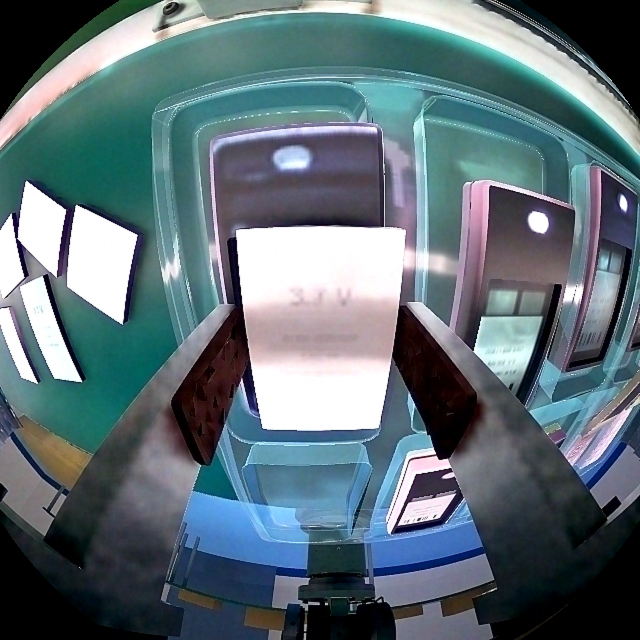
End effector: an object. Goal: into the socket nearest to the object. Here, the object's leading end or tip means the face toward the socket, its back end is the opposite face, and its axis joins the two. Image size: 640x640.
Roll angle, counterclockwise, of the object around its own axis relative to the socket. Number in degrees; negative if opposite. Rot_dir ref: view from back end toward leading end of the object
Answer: -2
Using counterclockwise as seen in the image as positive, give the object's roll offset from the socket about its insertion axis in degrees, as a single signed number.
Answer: -2
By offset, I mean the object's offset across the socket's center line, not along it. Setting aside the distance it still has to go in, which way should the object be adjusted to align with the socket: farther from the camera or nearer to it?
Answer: Farther
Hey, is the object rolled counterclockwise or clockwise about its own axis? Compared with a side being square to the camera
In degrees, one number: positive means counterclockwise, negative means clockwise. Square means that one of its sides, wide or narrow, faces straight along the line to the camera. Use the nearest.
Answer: -1
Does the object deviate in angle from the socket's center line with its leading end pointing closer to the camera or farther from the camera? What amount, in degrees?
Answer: 1° closer
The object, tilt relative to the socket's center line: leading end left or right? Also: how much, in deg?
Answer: 2° left
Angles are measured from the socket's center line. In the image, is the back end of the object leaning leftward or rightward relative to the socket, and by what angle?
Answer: Rightward, 2°
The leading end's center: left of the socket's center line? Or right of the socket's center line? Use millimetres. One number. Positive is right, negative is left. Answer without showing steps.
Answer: +6
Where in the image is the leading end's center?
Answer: [320, 342]
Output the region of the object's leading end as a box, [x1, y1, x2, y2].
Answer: [240, 228, 400, 420]
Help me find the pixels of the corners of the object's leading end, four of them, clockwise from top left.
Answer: [240, 228], [400, 228], [376, 419], [264, 420]
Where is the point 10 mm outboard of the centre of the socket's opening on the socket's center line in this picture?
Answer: [300, 353]
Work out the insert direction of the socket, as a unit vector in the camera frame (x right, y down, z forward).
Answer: [0.03, -0.40, 0.92]
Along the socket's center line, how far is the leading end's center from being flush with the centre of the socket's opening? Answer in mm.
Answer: 9 mm
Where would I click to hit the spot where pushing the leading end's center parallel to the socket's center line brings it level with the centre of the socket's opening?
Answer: [321, 329]
